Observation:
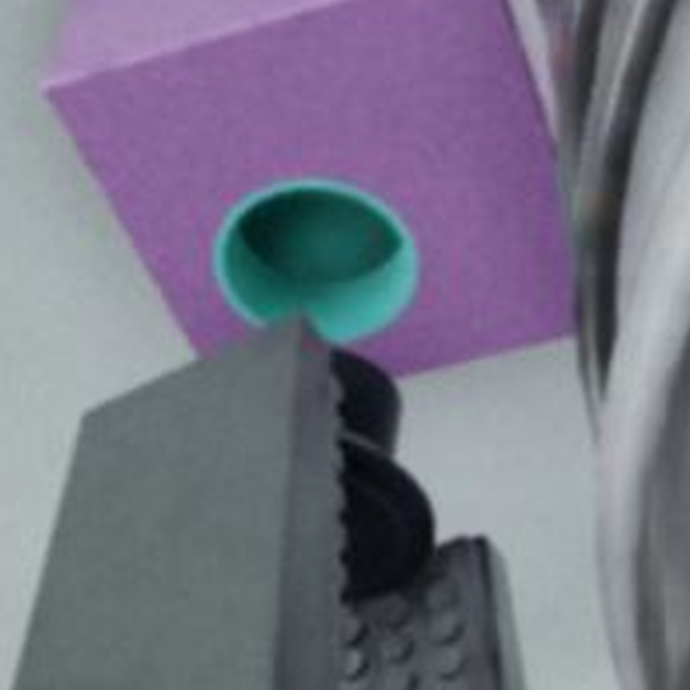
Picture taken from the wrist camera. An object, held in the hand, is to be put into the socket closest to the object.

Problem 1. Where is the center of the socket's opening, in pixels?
x=315, y=265
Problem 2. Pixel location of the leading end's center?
x=322, y=400
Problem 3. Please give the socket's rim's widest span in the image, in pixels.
186
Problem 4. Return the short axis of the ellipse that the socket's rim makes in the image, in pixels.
147
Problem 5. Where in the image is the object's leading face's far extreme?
x=316, y=451
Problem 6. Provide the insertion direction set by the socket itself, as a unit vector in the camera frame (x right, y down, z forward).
[-0.01, -0.65, 0.76]
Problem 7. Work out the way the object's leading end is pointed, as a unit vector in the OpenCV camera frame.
[0.05, -0.72, 0.69]
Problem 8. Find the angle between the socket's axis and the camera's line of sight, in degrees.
37
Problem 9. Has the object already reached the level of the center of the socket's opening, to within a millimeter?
No
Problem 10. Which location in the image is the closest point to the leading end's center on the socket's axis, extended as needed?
x=300, y=397
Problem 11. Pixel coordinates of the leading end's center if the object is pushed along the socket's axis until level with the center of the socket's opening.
x=335, y=267
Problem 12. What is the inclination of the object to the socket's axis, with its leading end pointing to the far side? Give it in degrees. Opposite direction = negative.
-6
